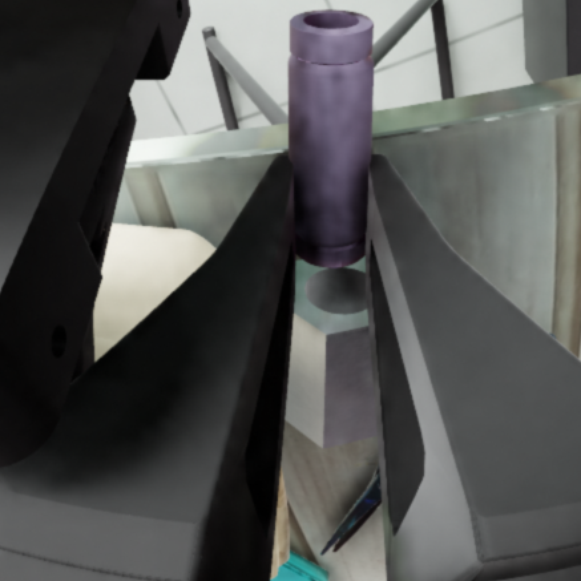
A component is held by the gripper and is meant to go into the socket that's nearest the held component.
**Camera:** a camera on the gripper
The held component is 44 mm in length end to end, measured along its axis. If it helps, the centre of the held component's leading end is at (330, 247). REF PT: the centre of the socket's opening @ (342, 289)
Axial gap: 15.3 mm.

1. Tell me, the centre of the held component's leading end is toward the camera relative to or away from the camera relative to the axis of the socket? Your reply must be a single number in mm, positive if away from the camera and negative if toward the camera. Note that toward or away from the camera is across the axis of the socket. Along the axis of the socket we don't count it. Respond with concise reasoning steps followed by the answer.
Leading end at (330, 247), socket at (342, 289)
Gap along the axis ≈ 15.3 mm
Pushed straight in, it lands at (329, 305)
Its miss has a component of 16.7 px toward the camera
Scale that way ≈ 3.33 px/mm
Offset = 16.7 / 3.33 = 5.0 mm
=> -5.0
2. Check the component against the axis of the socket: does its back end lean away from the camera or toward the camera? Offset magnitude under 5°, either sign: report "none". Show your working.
If it were straight, the component would be seen about 51° from end-on
It's seen about 52° from end-on
Its back end leans 52 - 51 = 1° away from the camera, so its leading end points toward the camera
=> none
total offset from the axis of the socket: 5.6 mm
